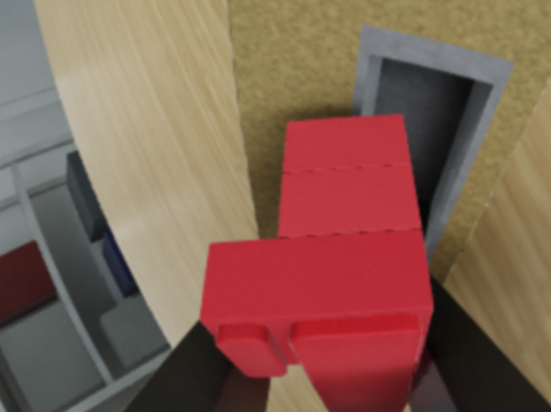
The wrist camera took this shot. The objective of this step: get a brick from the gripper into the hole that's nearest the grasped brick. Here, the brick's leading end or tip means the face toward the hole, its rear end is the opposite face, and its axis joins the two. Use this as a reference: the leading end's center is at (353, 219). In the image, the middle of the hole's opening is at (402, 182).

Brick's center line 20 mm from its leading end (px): (359, 323)
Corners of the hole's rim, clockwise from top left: (369, 54), (493, 84), (421, 263), (344, 244)
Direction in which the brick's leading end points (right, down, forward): [-0.07, -0.83, 0.55]

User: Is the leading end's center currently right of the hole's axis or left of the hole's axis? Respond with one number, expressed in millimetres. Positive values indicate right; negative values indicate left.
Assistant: -6.8

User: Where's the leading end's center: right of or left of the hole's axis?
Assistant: Left

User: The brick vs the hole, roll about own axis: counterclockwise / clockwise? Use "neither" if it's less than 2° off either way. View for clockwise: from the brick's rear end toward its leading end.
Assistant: Counterclockwise

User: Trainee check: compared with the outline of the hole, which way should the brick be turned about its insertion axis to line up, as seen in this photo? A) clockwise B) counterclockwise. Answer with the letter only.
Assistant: A

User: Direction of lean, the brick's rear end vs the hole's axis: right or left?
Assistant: Right

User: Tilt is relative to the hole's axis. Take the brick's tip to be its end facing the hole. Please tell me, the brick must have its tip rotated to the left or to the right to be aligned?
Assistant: To the right.
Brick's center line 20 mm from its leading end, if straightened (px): (324, 320)
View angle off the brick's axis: 53.9°
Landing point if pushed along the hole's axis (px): (362, 189)

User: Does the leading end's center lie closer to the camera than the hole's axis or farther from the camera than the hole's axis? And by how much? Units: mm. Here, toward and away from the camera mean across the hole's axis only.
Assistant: 4.7 mm farther

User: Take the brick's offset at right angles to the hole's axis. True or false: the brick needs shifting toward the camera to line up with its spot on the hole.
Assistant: True

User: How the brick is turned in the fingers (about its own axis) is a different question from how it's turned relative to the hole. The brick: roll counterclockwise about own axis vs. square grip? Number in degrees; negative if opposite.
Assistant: 3.8
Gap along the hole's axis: 7.4 mm
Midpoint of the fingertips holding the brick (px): (345, 278)
